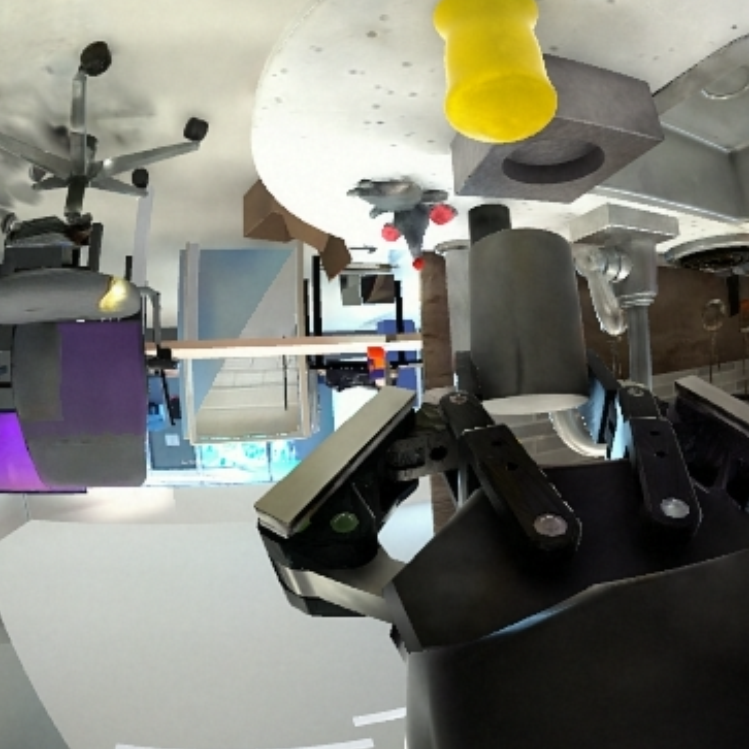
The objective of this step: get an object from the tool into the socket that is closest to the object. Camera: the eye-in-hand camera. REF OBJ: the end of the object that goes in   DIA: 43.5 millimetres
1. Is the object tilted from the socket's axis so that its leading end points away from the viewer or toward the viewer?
Away
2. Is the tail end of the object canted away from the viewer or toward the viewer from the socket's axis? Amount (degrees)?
Toward, 15°
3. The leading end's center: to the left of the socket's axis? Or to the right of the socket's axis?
Left
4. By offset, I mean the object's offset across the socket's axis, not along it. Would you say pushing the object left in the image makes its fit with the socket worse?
Yes
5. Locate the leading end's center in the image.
[519, 255]
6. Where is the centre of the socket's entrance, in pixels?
[553, 163]
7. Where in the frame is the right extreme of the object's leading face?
[571, 249]
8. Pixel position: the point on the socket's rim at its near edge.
[552, 139]
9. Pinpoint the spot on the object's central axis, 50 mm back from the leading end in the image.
[529, 374]
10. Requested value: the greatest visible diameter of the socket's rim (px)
104 px
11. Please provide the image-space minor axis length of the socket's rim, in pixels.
44 px
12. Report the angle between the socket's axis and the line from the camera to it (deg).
65°
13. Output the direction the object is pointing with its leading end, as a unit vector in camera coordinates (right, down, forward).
[-0.01, -0.94, 0.35]
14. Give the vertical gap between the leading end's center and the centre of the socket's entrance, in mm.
40 mm
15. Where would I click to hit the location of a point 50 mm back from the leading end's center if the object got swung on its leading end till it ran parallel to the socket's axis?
[529, 377]
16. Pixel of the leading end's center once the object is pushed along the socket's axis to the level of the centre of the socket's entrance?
[509, 168]
